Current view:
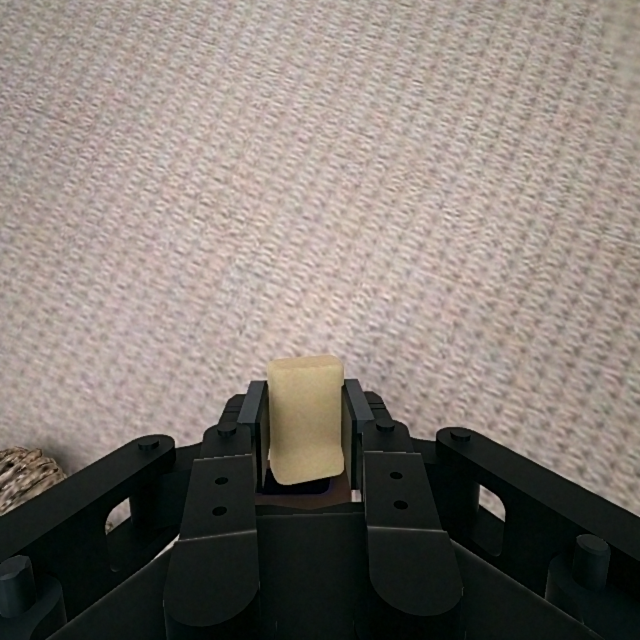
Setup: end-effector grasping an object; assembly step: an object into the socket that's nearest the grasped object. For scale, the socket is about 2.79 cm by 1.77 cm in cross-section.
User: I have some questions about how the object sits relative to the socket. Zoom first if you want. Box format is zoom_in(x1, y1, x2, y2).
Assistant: zoom_in(230, 330, 430, 530)
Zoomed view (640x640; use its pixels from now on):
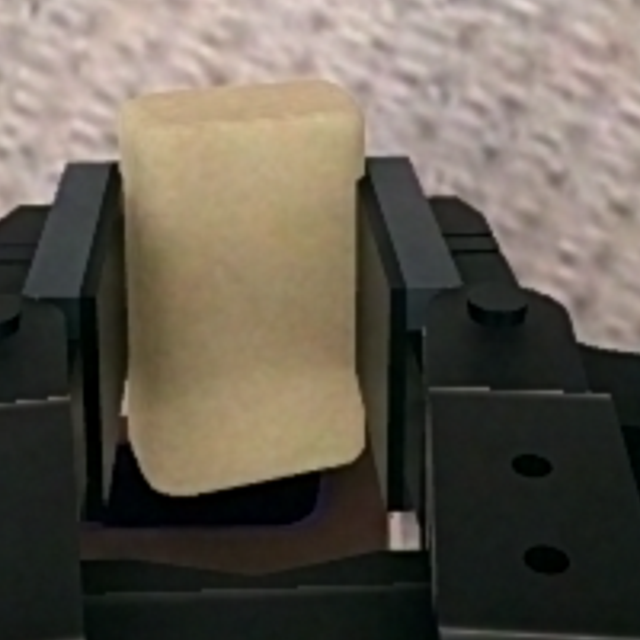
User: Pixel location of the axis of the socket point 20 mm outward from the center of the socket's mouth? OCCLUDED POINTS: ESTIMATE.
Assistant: (189, 325)
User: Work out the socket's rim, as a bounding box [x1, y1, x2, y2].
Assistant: [77, 441, 322, 526]
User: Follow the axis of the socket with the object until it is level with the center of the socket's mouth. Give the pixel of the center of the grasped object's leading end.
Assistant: (249, 499)
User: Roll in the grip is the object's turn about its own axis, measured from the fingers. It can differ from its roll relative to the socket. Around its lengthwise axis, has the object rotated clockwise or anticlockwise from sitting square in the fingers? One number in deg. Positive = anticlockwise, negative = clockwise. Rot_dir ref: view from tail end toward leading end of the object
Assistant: 15
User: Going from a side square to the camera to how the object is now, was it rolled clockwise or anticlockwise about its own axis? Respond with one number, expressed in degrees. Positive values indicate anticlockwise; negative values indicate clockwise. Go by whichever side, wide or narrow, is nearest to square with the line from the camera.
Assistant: 16
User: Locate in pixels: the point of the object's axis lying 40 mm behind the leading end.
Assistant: (242, 116)
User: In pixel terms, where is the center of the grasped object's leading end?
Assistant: (246, 450)
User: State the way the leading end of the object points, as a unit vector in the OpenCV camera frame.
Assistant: [0.00, 0.98, 0.22]
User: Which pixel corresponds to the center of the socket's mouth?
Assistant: (202, 482)
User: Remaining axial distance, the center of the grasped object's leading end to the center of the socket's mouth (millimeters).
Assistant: 6.2 mm
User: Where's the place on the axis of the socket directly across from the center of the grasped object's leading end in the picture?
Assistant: (198, 433)
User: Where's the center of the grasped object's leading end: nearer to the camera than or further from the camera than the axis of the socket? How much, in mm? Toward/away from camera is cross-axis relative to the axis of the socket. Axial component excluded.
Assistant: nearer, 4.7 mm
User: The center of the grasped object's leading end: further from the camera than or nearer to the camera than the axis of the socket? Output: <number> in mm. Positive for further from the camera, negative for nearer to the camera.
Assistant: -4.7
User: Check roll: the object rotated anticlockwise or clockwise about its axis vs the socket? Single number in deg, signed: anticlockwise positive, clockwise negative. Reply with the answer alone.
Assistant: 23
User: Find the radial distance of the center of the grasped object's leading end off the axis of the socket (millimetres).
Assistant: 7.1 mm
